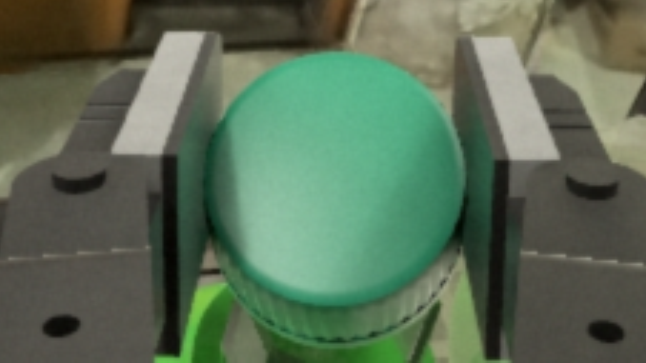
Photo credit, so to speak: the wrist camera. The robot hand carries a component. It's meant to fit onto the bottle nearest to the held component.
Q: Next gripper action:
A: Tilt the component's top 7 degrees right and 25 degrees away from the camera, pivoting on its bottom. Shift the component 4 mm right and 4 mm toward the camera. Then guide it straight on.
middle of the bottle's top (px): (342, 294)
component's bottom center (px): (338, 215)
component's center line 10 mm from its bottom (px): (336, 188)
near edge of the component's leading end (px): (301, 343)
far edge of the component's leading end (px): (371, 101)
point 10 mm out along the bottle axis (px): (360, 242)
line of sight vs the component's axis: 18 degrees
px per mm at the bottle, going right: 8.1
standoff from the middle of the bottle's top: 8 mm
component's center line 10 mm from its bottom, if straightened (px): (356, 160)
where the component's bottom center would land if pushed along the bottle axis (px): (324, 257)
